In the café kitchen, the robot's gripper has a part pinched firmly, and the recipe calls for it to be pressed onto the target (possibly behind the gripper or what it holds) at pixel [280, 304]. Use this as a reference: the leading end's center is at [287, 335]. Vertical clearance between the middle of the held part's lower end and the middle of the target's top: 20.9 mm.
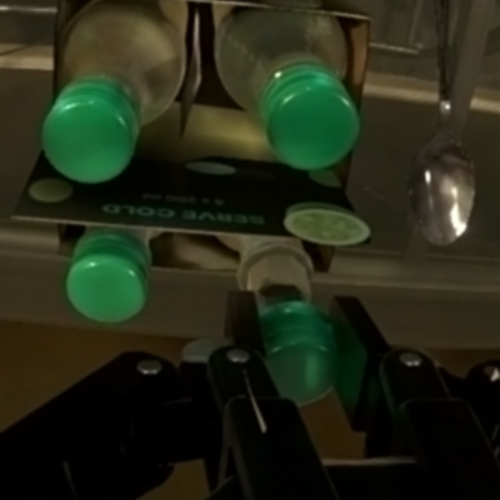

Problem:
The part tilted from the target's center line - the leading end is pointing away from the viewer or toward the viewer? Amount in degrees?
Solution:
Away, 2°
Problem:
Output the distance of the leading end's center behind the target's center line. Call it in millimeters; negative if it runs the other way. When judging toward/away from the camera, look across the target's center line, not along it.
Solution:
-6.1
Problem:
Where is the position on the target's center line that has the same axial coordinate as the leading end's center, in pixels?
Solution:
[288, 350]
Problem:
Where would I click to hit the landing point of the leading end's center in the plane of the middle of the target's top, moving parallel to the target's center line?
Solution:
[279, 289]
